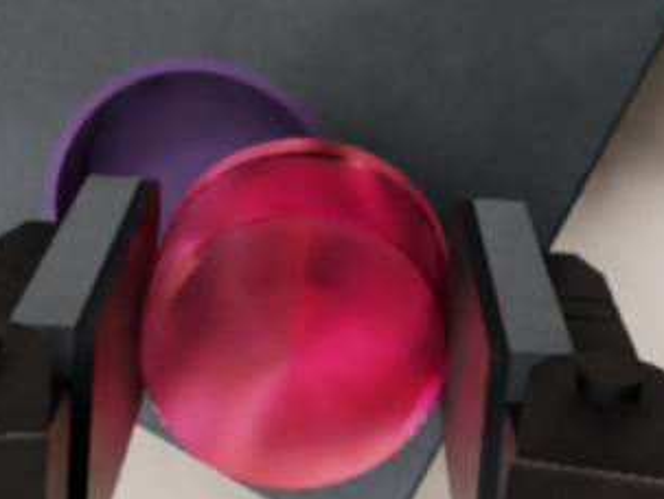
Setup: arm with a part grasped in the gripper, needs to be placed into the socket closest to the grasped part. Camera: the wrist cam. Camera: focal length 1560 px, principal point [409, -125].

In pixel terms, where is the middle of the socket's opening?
[195, 216]
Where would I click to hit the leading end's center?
[303, 273]
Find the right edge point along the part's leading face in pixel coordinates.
[449, 269]
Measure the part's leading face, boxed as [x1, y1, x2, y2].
[157, 137, 447, 403]
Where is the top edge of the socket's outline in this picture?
[193, 69]
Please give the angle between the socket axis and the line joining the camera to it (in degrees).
26
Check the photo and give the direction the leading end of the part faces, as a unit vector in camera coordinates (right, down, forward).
[-0.02, -0.23, 0.97]
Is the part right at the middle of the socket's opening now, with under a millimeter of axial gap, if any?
no
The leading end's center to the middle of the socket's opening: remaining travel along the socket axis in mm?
8.7 mm
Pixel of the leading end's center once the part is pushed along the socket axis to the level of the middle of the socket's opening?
[322, 243]
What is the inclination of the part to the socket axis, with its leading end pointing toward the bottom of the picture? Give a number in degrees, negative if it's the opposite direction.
-6
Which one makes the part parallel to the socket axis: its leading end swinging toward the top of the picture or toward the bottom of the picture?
down
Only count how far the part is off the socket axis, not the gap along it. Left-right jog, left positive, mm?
14.4 mm
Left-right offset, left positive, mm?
-14.4 mm
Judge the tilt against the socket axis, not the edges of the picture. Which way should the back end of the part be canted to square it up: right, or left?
It should be canted left.
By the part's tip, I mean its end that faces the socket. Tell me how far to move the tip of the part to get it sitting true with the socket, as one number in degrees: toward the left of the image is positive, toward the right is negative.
-11°
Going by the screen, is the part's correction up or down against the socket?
The correction is up on the screen.
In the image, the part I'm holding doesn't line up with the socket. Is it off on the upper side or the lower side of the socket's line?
lower
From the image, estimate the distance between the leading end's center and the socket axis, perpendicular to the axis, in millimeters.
14.6
